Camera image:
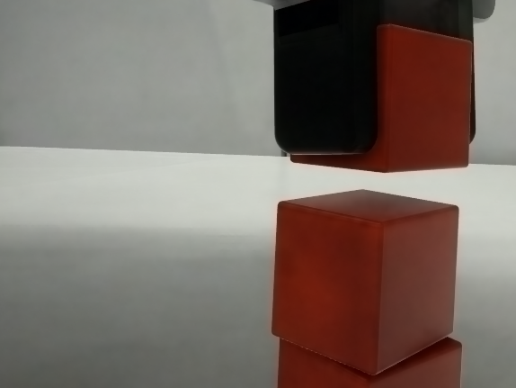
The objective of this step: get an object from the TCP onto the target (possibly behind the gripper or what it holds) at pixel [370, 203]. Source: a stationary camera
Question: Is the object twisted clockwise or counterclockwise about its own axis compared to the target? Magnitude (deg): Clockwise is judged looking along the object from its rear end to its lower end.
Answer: clockwise, 4.0°
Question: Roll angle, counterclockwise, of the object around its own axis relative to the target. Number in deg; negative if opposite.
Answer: -4.0
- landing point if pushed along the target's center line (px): [378, 201]
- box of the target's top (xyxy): [274, 188, 461, 223]
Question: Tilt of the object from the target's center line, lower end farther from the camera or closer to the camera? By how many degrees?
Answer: closer, 2.4°
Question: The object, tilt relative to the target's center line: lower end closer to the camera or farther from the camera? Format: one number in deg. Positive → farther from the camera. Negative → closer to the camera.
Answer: -2.4
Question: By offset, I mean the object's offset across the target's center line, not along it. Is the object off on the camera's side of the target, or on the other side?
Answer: the other side
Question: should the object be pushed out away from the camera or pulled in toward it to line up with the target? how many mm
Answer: pulled in toward the camera, 3 mm
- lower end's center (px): [380, 165]
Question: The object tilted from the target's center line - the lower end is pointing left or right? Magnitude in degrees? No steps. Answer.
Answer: right, 0.7°
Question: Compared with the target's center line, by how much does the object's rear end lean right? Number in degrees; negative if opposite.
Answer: -0.7
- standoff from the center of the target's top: 7 mm
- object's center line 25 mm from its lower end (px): [384, 39]
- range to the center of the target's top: 12.1 cm
